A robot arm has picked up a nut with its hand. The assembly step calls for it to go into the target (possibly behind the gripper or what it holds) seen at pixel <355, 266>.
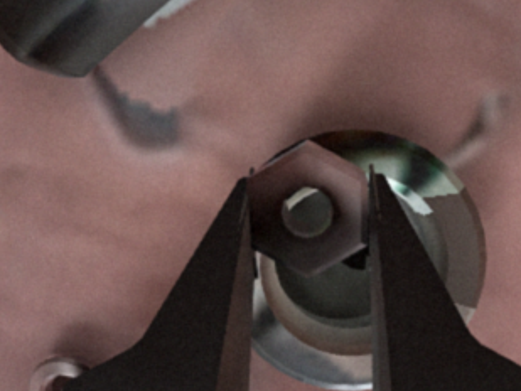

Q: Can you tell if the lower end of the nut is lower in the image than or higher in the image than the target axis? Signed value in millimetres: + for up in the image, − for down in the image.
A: 9
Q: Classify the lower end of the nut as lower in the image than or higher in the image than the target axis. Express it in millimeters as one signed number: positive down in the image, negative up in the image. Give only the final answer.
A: -9
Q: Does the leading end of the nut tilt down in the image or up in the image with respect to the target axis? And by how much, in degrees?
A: Up, 7°
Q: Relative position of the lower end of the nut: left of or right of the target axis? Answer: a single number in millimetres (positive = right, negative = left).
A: -6
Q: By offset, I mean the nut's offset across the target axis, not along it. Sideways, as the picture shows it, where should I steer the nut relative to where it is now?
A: Further right
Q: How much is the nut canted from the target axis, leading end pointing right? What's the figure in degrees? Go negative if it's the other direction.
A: 0
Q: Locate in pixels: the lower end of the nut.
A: (309, 199)
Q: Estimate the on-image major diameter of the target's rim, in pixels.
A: 185 px
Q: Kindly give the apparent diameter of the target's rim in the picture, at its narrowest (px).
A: 177 px
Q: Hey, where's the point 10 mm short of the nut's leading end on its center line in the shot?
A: (307, 214)
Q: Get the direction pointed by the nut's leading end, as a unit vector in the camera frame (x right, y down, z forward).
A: [0.06, 0.03, 1.00]
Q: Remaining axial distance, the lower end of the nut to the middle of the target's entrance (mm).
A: Can't tell exactly when looking along the axis: roughly 0 to 4 mm. A look from the side would settle it.
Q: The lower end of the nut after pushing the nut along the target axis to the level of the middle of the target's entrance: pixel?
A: (309, 198)
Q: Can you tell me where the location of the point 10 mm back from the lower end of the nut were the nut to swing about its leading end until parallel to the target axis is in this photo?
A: (306, 203)
